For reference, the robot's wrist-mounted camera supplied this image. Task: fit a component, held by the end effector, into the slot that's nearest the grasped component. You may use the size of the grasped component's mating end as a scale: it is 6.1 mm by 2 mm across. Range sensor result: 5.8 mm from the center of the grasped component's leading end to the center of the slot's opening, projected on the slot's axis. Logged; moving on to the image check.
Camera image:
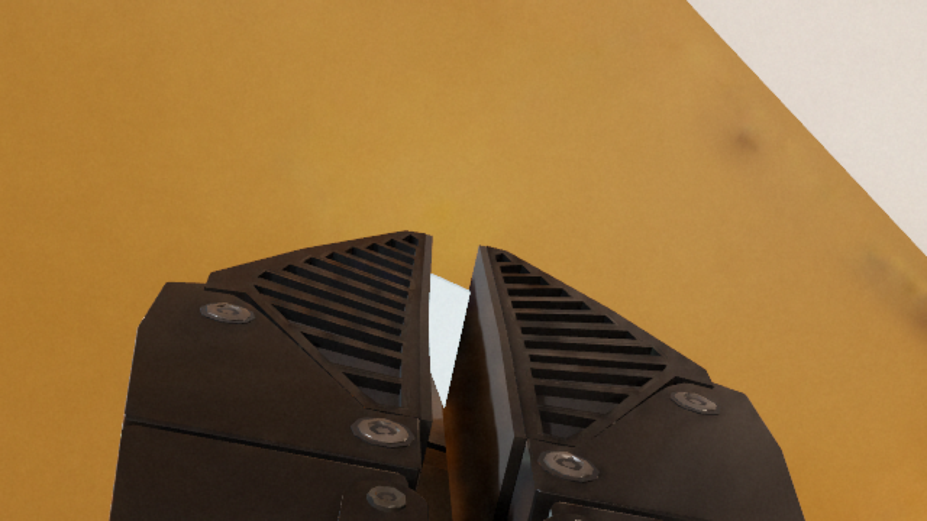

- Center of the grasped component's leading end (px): (447, 413)
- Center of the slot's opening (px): (434, 446)
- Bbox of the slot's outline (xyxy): [413, 437, 454, 455]
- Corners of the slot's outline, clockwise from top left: (413, 437), (454, 449), (454, 455), (413, 443)
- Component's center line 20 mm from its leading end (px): (435, 289)
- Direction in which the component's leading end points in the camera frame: [0.09, 0.97, 0.22]
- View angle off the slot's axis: 70°
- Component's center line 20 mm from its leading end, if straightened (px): (487, 294)
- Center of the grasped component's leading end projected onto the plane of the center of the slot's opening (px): (435, 446)
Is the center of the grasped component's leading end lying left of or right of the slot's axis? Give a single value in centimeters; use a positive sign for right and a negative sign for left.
0.03
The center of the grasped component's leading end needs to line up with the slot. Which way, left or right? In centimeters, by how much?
Left, 0.03 cm
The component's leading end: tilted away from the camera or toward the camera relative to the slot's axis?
Away
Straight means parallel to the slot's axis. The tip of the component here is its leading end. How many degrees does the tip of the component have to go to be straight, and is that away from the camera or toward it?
4°, toward the camera
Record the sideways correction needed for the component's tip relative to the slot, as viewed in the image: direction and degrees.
Left, 23°
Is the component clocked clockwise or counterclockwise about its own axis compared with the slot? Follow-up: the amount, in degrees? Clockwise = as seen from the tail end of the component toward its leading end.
Counterclockwise, 1°
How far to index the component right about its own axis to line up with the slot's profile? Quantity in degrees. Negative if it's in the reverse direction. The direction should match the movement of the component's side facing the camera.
-1
